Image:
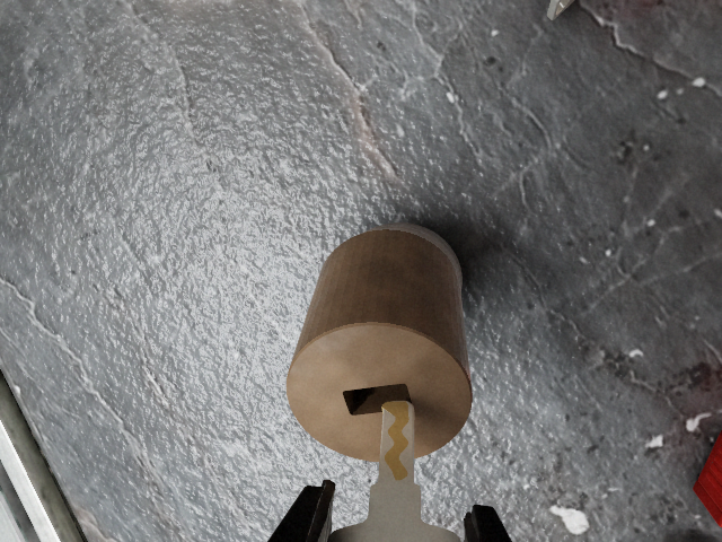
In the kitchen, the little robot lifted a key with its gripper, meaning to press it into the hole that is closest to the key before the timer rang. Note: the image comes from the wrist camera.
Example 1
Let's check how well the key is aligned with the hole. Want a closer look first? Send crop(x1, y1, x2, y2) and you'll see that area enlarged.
crop(290, 320, 510, 540)
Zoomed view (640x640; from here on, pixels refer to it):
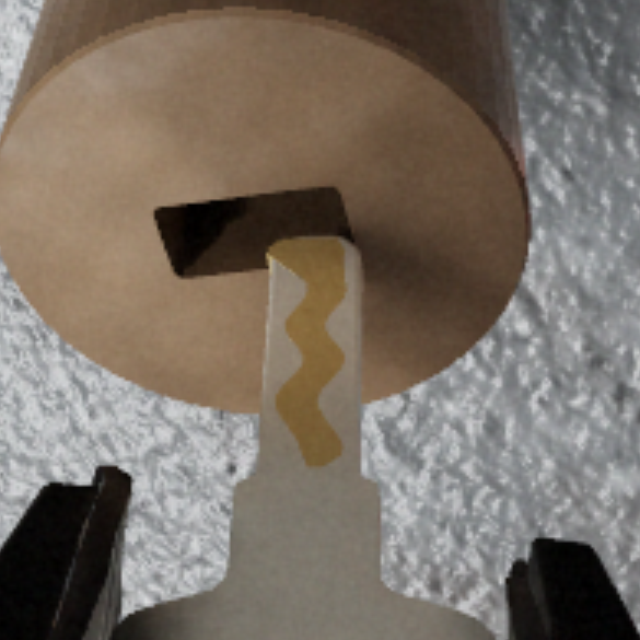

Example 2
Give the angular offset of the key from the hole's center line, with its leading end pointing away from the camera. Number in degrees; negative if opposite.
0

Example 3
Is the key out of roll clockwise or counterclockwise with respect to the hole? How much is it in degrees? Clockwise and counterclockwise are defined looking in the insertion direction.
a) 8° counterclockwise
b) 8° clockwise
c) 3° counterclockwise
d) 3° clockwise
b

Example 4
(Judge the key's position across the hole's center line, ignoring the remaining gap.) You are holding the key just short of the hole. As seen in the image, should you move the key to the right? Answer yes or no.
No

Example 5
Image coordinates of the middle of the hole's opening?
[254, 233]

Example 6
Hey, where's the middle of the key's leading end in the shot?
[314, 244]

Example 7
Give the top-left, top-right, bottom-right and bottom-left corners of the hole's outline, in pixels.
[150, 207], [338, 184], [358, 258], [176, 279]

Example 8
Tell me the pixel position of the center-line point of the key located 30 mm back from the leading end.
[299, 588]

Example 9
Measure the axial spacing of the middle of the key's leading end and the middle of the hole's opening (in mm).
0.9 mm

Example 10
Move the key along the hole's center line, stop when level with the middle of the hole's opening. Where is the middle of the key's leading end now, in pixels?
[315, 236]

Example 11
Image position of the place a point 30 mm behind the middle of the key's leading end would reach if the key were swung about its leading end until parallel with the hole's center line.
[295, 589]

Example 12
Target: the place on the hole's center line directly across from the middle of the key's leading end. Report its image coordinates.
[253, 241]
